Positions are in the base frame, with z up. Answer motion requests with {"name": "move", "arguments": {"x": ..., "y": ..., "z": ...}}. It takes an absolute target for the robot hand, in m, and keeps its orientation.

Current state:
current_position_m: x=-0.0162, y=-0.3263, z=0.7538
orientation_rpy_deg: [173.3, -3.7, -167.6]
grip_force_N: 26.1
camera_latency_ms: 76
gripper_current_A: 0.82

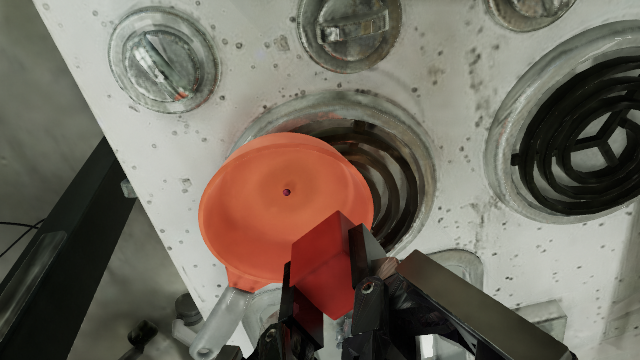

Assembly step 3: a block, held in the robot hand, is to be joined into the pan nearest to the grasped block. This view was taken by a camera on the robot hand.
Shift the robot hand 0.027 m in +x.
{"name": "move", "arguments": {"x": 0.0108, "y": -0.3263, "z": 0.7538}}
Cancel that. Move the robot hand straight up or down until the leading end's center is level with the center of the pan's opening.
{"name": "move", "arguments": {"x": -0.0162, "y": -0.3263, "z": 0.7312}}
